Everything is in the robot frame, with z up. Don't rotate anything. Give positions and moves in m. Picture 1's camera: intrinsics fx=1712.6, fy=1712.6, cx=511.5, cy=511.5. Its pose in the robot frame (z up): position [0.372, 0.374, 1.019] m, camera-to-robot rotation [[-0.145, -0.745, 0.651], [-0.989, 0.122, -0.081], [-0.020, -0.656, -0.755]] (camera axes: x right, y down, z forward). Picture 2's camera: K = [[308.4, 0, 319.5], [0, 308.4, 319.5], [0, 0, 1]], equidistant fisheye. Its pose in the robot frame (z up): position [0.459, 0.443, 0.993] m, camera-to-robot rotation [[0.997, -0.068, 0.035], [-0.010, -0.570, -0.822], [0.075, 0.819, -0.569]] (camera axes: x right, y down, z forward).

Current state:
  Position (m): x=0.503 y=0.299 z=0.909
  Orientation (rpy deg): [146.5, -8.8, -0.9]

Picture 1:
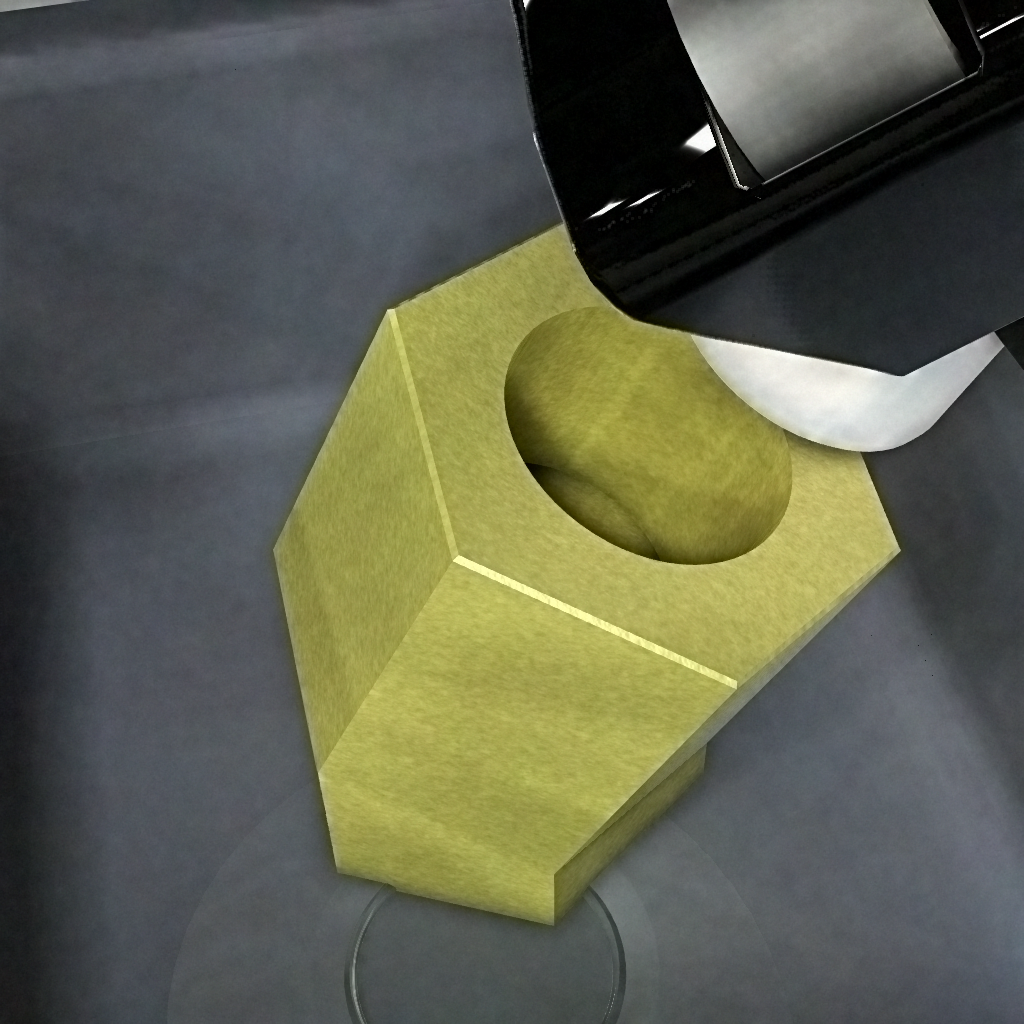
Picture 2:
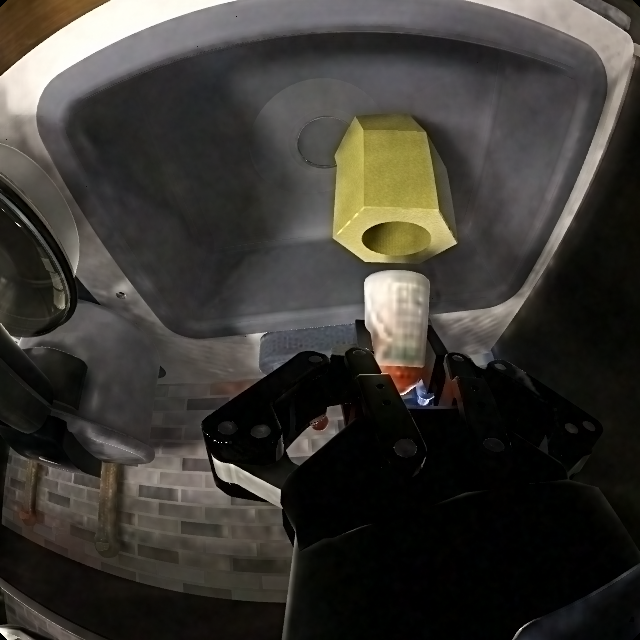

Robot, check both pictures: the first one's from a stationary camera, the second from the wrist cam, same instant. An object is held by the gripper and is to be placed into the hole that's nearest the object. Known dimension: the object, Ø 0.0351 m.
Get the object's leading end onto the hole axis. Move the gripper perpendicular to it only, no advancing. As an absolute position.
x=0.500 y=0.309 z=0.912
